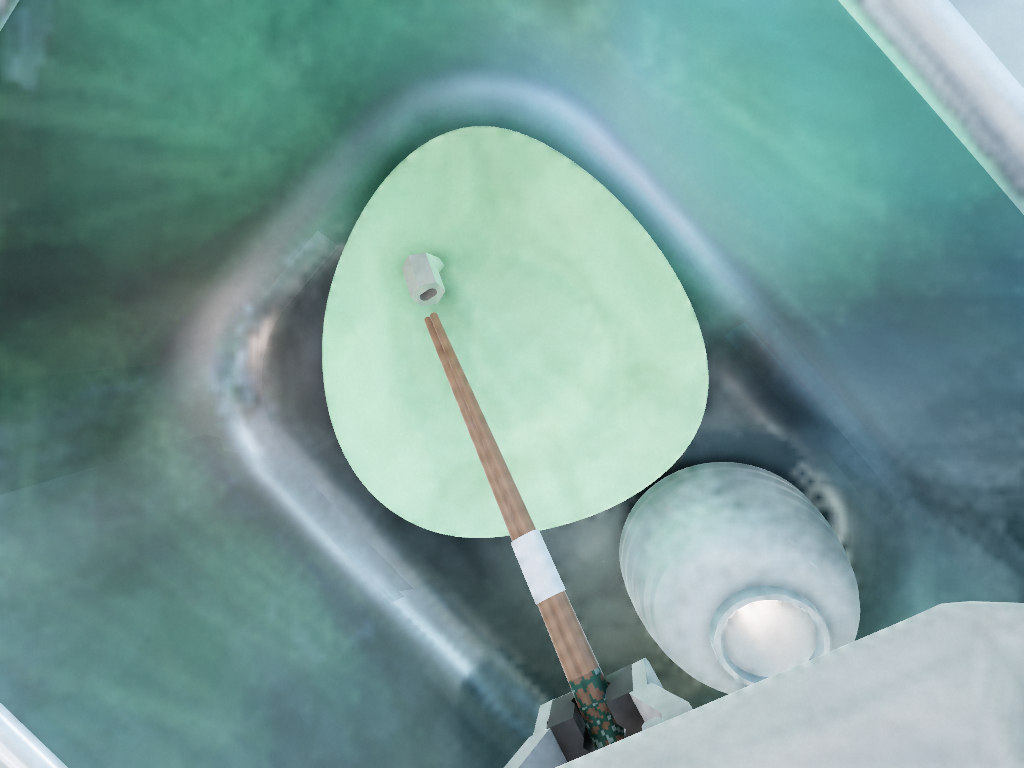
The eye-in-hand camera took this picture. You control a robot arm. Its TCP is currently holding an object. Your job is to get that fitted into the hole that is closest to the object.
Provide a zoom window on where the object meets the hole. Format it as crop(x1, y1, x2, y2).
crop(390, 260, 490, 360)
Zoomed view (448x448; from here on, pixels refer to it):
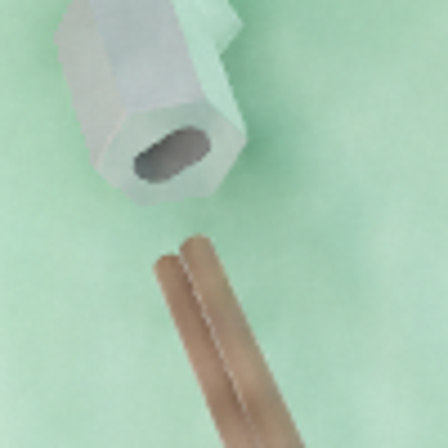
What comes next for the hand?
Tilt the object's tail end 4° left, pivoting on its leading end. Shift the object 2.6 mm right and 3.3 mm to the far side. Then guide it straight in.
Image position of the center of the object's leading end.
[181, 253]
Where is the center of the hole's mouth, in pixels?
[172, 155]
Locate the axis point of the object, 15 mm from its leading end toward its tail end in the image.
[222, 351]
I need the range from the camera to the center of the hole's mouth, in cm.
24.6 cm
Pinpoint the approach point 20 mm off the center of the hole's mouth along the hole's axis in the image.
[213, 279]
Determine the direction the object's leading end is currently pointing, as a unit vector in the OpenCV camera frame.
[-0.39, -0.79, 0.47]
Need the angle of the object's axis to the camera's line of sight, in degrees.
50
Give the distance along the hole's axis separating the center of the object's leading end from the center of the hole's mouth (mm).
17.8
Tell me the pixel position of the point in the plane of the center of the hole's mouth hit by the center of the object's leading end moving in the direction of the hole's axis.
[145, 142]
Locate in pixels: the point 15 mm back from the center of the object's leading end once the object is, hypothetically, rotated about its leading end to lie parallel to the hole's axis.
[213, 354]
